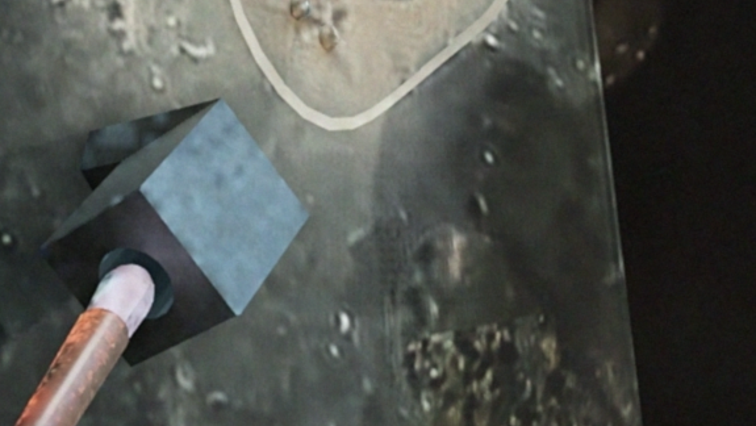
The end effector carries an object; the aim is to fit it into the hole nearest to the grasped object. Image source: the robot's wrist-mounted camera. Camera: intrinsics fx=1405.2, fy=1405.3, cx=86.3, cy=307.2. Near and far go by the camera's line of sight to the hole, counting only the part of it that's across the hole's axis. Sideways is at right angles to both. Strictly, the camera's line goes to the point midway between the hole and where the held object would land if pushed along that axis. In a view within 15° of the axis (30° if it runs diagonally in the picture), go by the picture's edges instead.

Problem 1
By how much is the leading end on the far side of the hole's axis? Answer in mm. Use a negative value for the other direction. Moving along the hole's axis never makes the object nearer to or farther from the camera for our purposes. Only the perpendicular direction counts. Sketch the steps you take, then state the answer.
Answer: Leading end at [138, 273], hole at [135, 283]
Gap along the axis ≈ 0.8 mm
Pushed straight in, it lands at [140, 271]
Its miss has a component of 13.0 px to the near side
Scale that way ≈ 4.24 px/mm
Offset = 13.0 / 4.24 = 3.1 mm
So: -3.1

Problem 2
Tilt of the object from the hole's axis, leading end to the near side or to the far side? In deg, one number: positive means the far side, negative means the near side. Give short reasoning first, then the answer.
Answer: If it were straight, the object would be seen about 42° from end-on
It's seen about 43° from end-on
Its rear end leans 43 - 42 = 1° to the far side, so its leading end points to the near side
So: -1

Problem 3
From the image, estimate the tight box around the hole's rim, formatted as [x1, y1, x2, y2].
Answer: [99, 248, 173, 318]

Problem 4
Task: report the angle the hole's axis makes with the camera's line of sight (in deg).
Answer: 42°
